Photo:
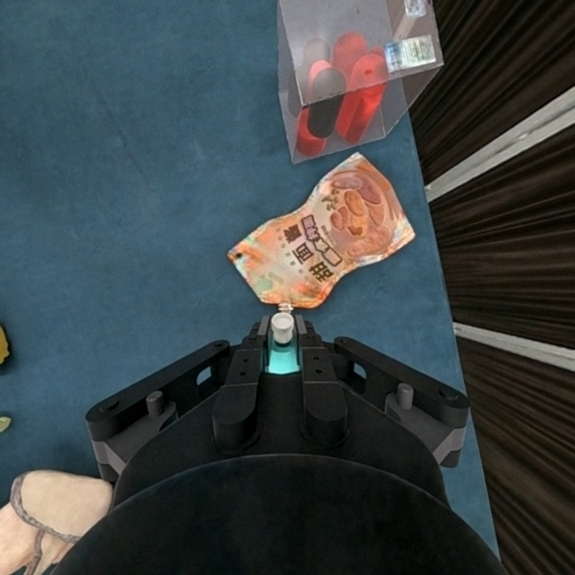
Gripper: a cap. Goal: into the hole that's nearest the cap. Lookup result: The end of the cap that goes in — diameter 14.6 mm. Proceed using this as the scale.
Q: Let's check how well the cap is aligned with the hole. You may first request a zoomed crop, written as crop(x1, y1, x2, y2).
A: crop(230, 280, 330, 380)
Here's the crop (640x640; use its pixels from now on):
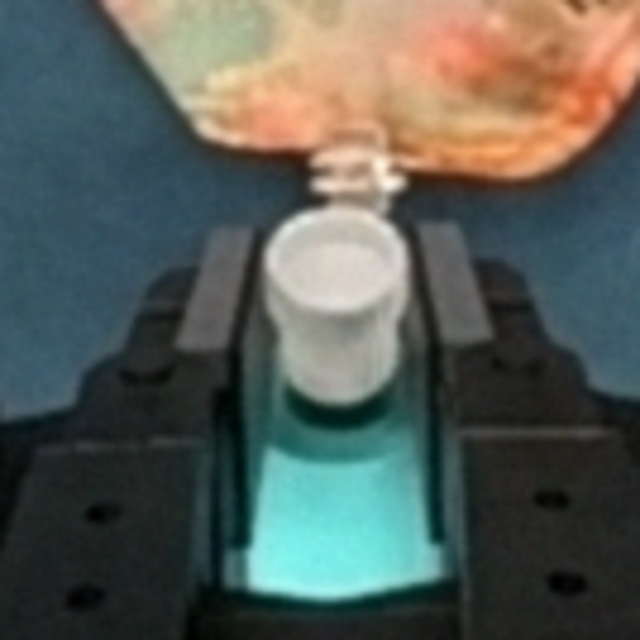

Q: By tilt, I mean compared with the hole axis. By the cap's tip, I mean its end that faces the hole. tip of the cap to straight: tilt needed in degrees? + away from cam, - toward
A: -13.4°

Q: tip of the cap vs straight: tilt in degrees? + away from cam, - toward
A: +13.4°

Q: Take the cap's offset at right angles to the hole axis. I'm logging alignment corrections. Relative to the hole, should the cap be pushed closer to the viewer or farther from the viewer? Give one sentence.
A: It should be pushed farther from the viewer.

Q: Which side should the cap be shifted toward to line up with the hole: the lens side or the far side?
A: the far side
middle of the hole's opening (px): [340, 392]
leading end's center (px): [339, 357]
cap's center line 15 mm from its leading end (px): [336, 280]
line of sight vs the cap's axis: 37.6°
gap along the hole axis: 8 mm
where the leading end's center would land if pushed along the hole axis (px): [340, 408]
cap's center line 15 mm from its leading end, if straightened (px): [336, 261]
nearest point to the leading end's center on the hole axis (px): [339, 342]
